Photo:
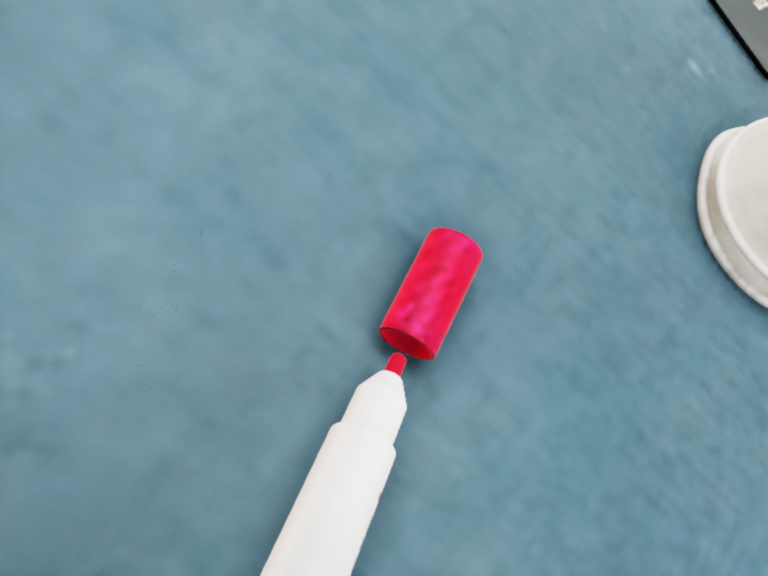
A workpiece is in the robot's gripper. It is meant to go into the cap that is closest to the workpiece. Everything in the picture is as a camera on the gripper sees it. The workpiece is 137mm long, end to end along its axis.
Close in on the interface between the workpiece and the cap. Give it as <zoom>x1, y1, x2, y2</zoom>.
<zoom>300, 270, 500, 470</zoom>
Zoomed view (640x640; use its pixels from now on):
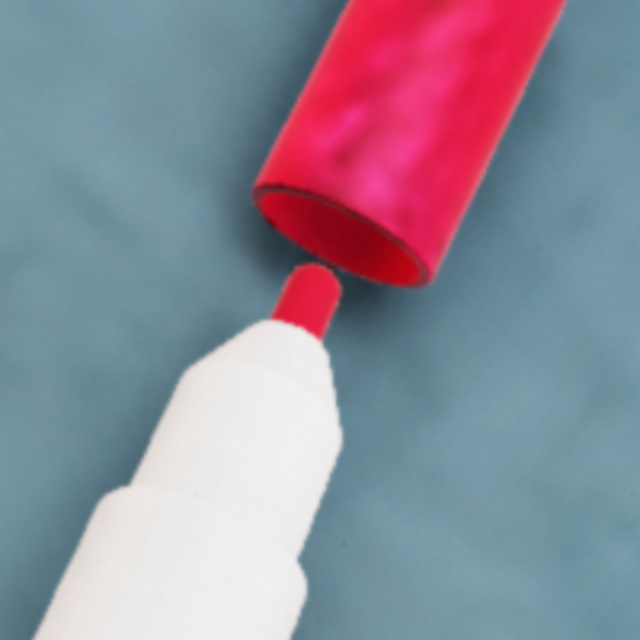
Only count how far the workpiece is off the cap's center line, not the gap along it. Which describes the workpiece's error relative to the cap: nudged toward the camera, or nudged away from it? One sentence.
It's nudged toward the camera.
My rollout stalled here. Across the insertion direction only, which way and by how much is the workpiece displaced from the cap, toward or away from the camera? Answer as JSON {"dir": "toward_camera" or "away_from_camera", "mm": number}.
{"dir": "toward_camera", "mm": 6.4}
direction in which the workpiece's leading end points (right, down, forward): [0.34, -0.67, 0.66]
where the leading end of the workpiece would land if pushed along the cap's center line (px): [348, 215]
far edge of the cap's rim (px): [328, 261]
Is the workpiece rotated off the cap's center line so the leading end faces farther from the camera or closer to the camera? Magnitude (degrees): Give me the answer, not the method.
farther, 20°
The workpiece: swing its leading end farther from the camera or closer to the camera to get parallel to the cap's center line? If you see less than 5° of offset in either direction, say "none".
closer
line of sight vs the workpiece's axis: 54°
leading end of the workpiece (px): [320, 273]
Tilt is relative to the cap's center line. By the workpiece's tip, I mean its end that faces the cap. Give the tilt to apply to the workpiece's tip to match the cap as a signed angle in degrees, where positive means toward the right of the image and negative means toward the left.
+3°
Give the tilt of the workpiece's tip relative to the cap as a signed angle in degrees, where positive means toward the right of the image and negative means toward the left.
-3°
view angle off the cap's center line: 73°
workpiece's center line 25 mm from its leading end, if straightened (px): [162, 590]
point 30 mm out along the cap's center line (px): [160, 599]
